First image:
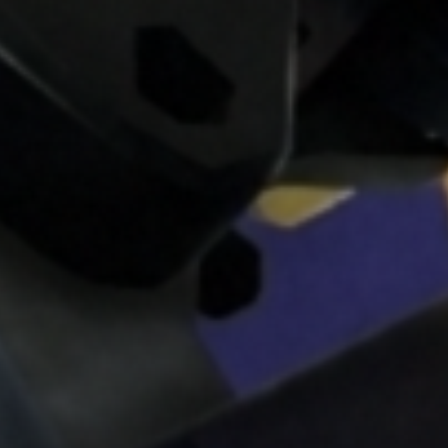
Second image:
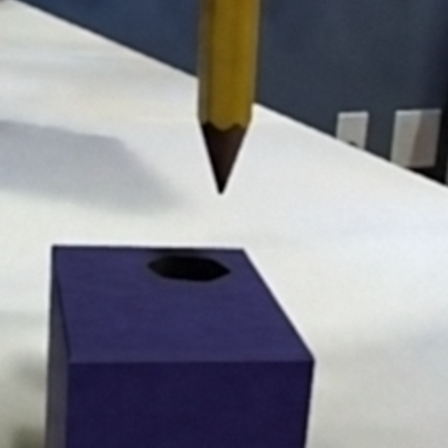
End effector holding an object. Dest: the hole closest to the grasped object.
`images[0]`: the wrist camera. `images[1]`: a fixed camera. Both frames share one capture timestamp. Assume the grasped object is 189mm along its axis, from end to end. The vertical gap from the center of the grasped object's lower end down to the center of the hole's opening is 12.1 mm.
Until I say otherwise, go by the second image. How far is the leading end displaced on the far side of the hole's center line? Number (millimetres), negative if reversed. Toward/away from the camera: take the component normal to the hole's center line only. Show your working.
The second image: leading end at (220, 194), hole at (188, 268)
The first image: leading end at (250, 215), hole at (216, 270)
Let g be the gap along the axis, d the offset away from the second image's camera, and s the offset to the right in the second image
s ≈ 4.0 mm
In the second image it looks 11.4 mm out along the axis: 0.95 g + 0.31 d = 11.4
In the first image it looks 7.3 mm out along the axis: 0.41 g - 0.74 d + 0.54 s = 7.3
Solving: g = 12.1 mm, d = -0.3 mm
Answer: -0.3

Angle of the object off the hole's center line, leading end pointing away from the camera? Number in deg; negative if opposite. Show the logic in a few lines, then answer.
If it were straight, the object would be seen about 76° from end-on
It's seen about 74° from end-on
Its tail end leans 76 - 74 = 2° closer to the camera, so its leading end points farther from the camera
Answer: 2
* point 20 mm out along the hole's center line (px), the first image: (272, 230)
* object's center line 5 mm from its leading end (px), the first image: (266, 206)
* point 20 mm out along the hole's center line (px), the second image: (197, 140)
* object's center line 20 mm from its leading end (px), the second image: (227, 61)
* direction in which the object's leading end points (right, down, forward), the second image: [-0.08, 0.94, 0.34]
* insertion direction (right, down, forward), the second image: [-0.10, 0.95, 0.31]
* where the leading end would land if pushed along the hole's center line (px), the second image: (214, 270)
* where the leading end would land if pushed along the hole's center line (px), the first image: (217, 239)
